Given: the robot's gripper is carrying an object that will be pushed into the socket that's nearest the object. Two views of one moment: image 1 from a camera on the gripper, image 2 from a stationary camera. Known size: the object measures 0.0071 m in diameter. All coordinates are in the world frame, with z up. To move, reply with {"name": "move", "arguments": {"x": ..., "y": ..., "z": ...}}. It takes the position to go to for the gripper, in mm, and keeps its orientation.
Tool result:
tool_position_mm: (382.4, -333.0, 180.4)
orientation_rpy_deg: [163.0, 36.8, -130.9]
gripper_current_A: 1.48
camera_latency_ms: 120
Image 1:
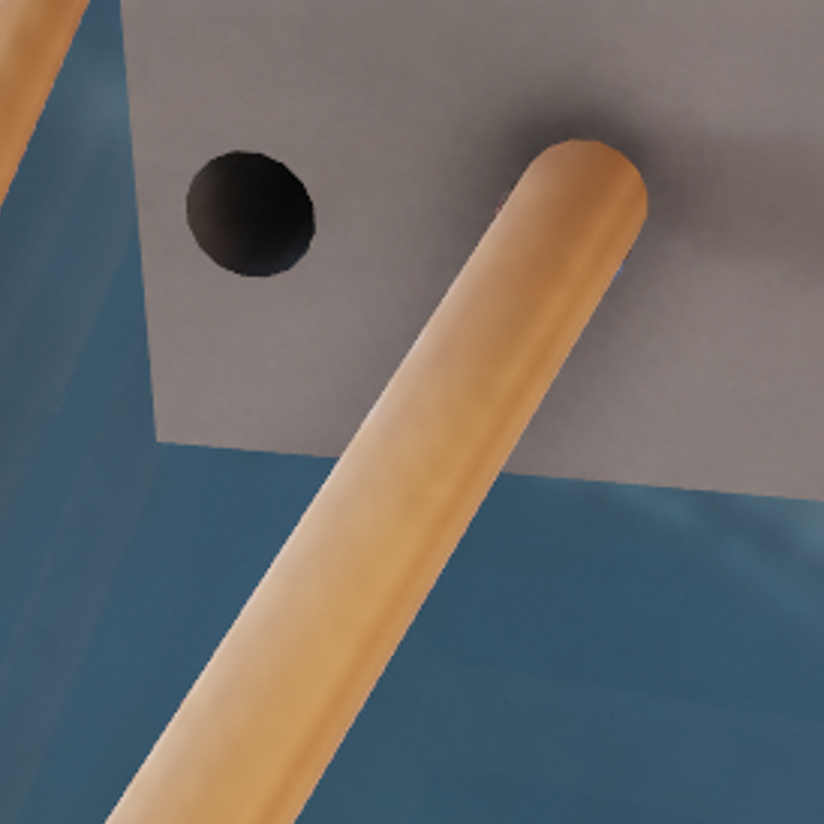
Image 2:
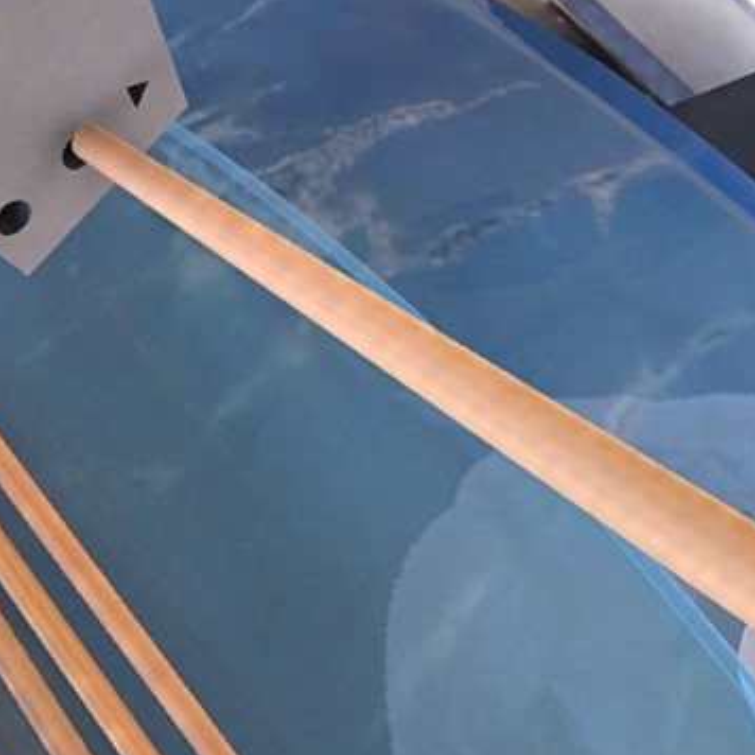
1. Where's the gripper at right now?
(382.4, -333.0, 180.4)
